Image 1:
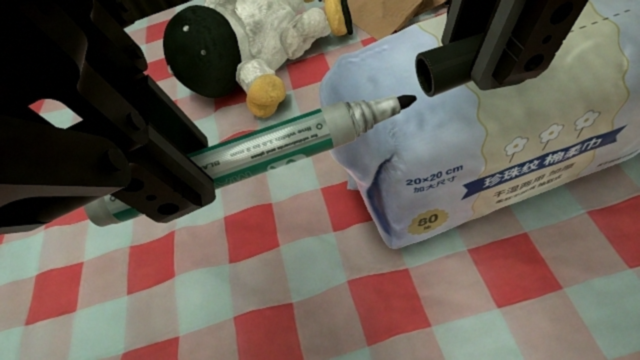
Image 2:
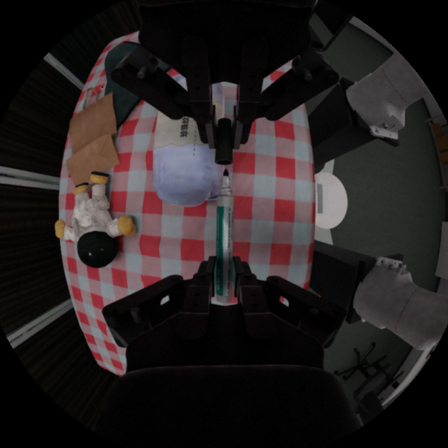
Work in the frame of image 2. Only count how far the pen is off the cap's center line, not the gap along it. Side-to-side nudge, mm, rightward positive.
-2 mm

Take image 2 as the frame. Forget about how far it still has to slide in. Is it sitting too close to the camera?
No

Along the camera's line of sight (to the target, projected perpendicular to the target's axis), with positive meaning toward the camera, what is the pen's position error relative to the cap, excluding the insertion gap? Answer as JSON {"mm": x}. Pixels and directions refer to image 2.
{"mm": -7}

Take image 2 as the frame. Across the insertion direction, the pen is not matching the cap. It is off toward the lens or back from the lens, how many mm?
Back from the lens, 7 mm.
